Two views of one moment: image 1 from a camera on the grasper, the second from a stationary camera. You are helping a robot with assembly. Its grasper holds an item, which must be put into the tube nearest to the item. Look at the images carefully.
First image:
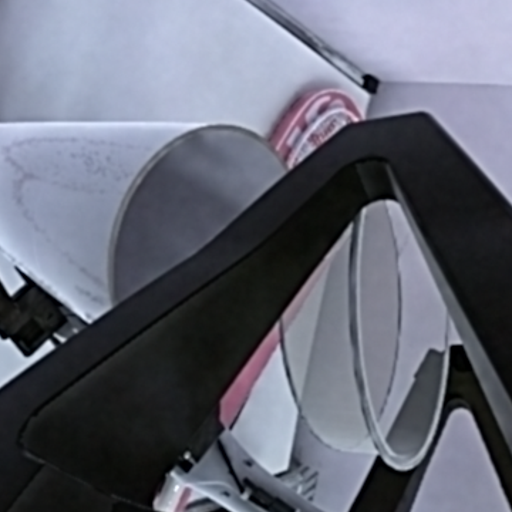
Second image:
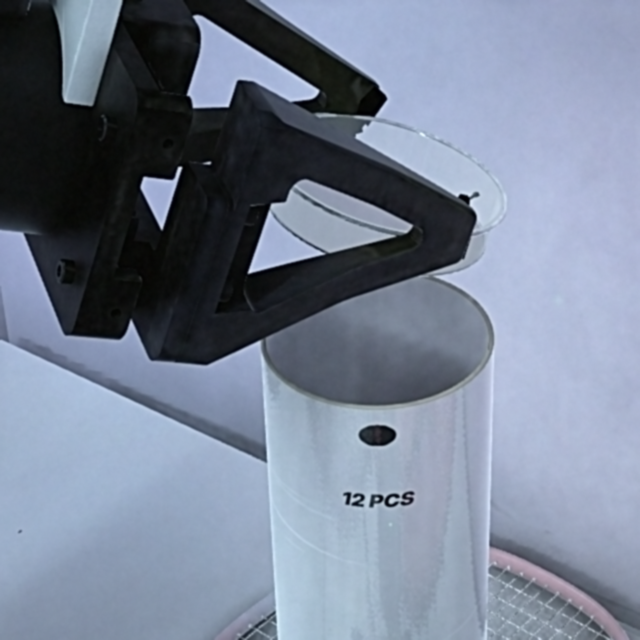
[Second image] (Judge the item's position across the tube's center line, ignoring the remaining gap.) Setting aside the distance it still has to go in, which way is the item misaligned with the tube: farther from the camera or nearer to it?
Nearer
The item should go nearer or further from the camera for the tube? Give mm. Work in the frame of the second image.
Further, 0.9 mm.
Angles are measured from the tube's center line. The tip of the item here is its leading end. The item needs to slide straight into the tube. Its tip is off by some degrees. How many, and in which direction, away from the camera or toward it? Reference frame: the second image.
6 degrees, toward the camera.
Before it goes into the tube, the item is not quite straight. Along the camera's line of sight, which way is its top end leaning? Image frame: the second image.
Away from the camera
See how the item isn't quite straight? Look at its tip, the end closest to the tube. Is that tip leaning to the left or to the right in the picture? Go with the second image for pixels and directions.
Left
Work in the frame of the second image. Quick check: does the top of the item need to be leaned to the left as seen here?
Yes.
